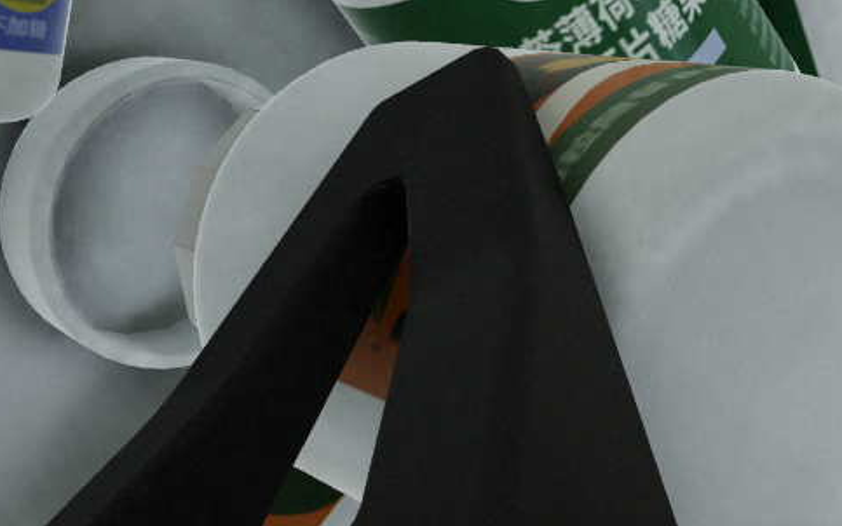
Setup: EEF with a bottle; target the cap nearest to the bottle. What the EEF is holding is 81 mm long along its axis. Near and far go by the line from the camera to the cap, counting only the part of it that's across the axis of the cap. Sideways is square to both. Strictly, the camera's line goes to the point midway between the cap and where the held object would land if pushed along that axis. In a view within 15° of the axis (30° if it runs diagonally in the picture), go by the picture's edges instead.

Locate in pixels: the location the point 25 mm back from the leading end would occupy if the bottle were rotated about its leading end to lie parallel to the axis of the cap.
(425, 271)
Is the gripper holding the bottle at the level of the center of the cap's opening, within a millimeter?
No
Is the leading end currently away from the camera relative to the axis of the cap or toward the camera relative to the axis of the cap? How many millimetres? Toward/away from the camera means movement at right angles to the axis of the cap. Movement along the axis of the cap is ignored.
Away, 2.7 mm
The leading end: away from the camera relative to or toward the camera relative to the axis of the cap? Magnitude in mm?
Away, 2.7 mm
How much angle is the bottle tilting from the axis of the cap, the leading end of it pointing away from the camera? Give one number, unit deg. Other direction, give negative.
1.1
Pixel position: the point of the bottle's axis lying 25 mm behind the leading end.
(422, 267)
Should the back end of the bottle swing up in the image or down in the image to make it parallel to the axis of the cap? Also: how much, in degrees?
Down, 0.8°
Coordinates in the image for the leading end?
(310, 234)
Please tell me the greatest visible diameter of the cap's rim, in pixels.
281 px
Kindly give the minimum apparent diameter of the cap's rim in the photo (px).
247 px
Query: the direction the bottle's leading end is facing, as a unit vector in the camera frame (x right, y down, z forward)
[-0.58, -0.01, 0.81]
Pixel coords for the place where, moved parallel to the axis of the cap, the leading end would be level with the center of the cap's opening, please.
(210, 202)
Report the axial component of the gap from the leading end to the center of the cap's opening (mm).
26.8 mm
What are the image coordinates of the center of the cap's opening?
(185, 216)
